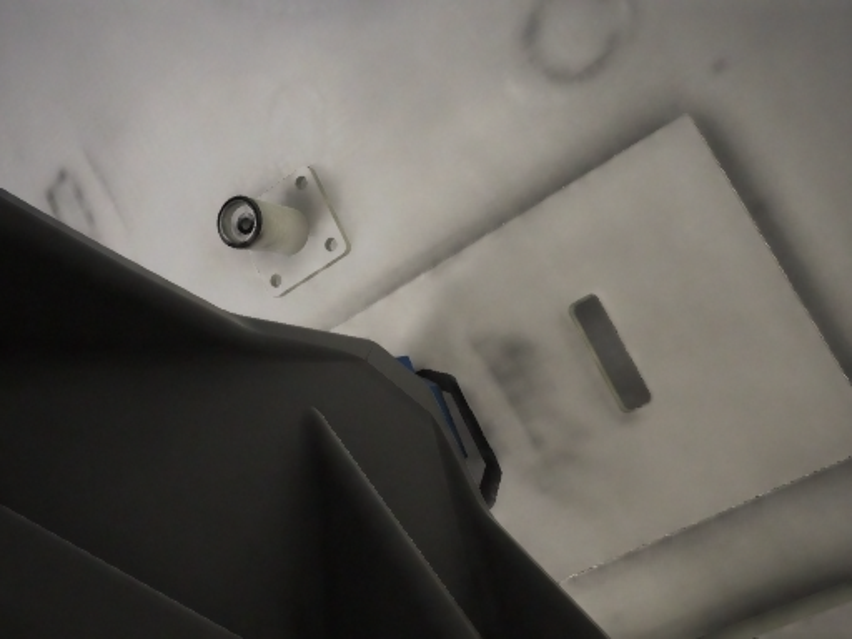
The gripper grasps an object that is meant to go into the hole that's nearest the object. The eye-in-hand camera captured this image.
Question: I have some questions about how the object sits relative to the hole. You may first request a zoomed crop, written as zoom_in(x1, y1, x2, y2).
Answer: zoom_in(220, 270, 540, 590)
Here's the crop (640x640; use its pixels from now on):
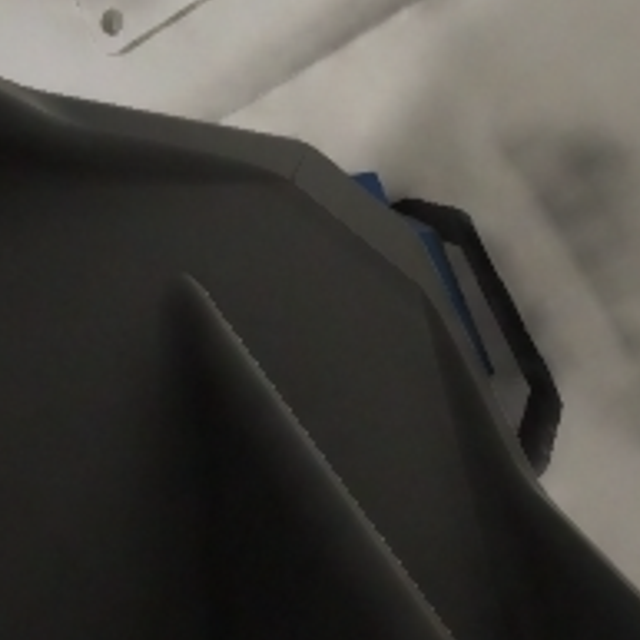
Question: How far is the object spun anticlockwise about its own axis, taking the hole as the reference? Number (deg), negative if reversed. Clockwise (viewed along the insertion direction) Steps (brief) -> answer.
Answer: Across its leading end, its midline runs from (368, 213) to (458, 434)
Matched to the hole, that would run from (360, 217) to (466, 430)
So it's rolled about 5° clockwise
=> -5
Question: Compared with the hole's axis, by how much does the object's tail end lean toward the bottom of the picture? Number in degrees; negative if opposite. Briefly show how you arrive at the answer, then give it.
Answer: Leading end at (413, 322)
10 mm back along its center line: (360, 342)
If it were straight, that would be at (356, 339)
The difference has a component of 4.2 px toward the bottom of the picture
At about 14.75 px/mm, that's 4.2 / 14.75 = 0.3 mm
Its tail end leans asin(0.3 / 10) = 2° that way, so its leading end points toward the top of the picture
=> 2
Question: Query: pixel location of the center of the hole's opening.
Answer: (440, 345)
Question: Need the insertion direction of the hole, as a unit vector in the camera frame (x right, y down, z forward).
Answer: [0.39, 0.01, 0.92]
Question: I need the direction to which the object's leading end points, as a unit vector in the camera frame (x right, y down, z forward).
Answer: [0.36, -0.01, 0.93]
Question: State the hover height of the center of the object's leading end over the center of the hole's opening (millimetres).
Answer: 4.1
